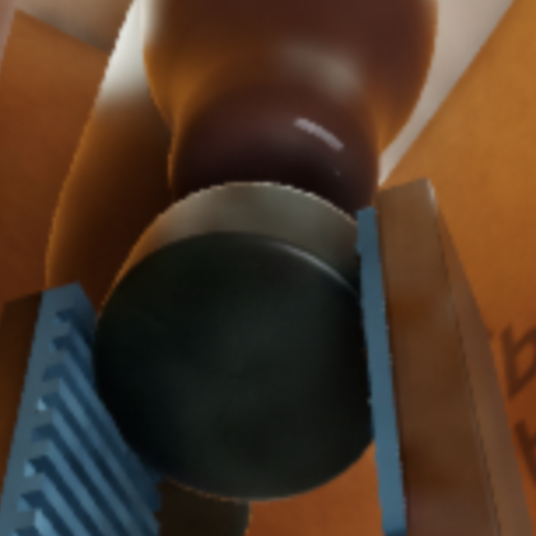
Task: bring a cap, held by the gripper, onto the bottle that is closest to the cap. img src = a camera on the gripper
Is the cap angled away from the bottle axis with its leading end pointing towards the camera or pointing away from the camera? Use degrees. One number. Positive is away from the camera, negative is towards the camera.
6
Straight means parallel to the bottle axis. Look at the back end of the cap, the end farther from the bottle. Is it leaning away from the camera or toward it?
Toward it
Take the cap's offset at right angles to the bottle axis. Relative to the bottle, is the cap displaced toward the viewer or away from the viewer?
Away from the viewer
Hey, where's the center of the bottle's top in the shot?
[271, 207]
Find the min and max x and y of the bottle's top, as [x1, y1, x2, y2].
[185, 130, 357, 280]
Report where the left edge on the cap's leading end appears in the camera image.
[122, 291]
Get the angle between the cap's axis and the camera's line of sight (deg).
28
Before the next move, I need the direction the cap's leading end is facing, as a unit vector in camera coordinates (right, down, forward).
[0.11, -0.36, 0.93]
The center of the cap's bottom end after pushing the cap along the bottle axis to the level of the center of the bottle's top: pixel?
[267, 230]
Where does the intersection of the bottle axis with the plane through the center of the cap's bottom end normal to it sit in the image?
[264, 286]
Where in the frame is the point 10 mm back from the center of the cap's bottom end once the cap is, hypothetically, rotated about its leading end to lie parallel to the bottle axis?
[255, 363]
